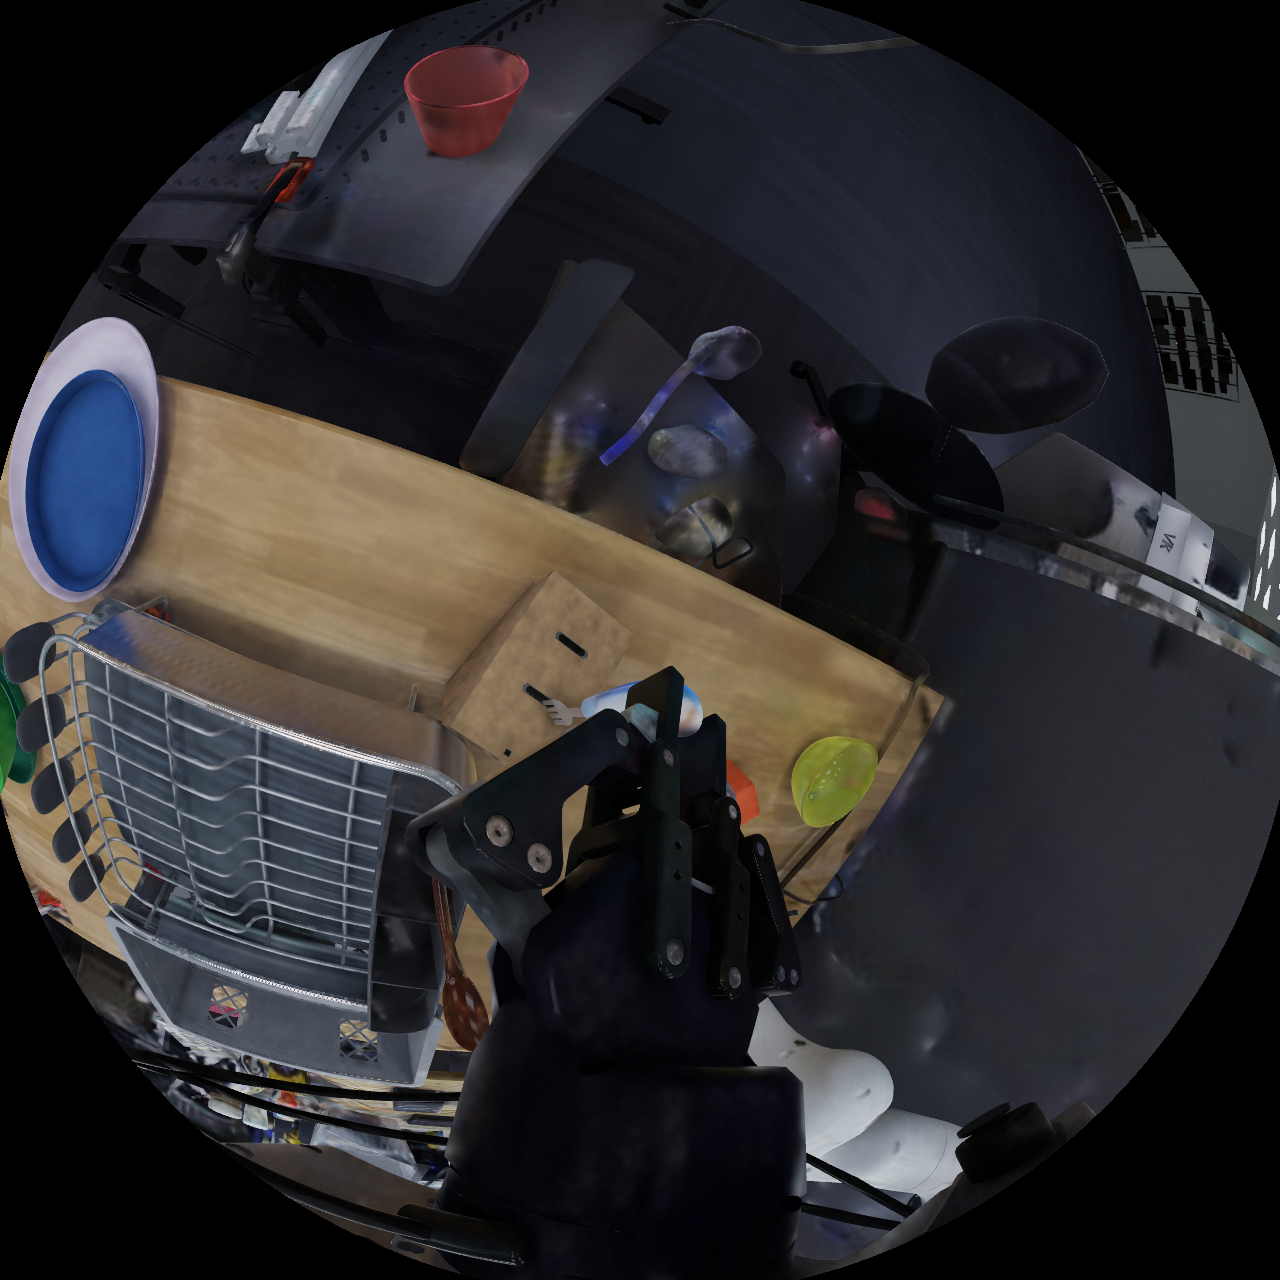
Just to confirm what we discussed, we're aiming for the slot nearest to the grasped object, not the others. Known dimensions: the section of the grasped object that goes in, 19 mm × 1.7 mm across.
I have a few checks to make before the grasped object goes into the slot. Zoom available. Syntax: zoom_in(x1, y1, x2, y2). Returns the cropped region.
zoom_in(510, 650, 610, 750)
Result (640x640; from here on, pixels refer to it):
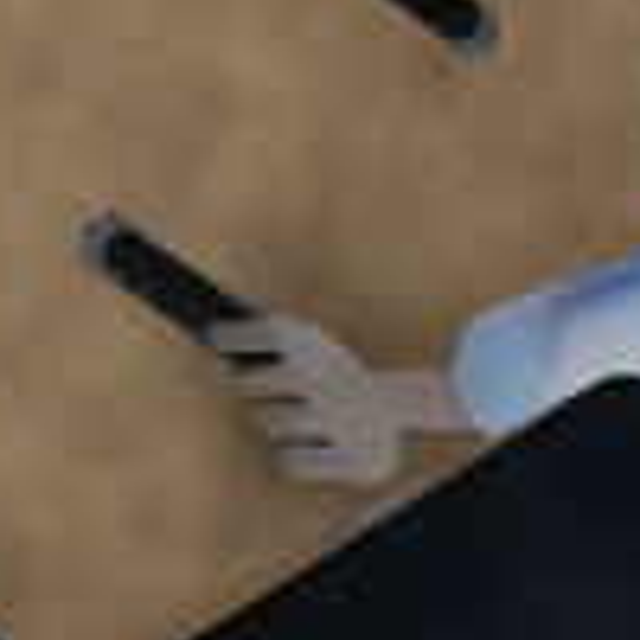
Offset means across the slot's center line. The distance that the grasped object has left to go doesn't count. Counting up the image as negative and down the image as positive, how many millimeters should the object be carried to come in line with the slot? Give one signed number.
-10 mm
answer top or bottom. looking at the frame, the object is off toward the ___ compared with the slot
bottom
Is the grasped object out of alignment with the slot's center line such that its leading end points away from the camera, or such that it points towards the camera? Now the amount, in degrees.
1 degree towards
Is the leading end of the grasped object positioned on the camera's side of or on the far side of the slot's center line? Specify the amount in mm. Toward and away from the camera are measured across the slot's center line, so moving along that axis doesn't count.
5 mm to the far side
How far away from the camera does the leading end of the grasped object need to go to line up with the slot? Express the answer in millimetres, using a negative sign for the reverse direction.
-5
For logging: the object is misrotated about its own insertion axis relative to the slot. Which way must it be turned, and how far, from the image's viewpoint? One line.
counterclockwise 27 degrees
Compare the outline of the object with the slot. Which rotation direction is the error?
Clockwise
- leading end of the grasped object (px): [251, 399]
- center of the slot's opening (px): [194, 303]
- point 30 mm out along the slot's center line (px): [304, 292]
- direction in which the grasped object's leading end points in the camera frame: [-0.54, 0.15, 0.83]
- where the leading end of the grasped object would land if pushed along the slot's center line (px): [247, 399]
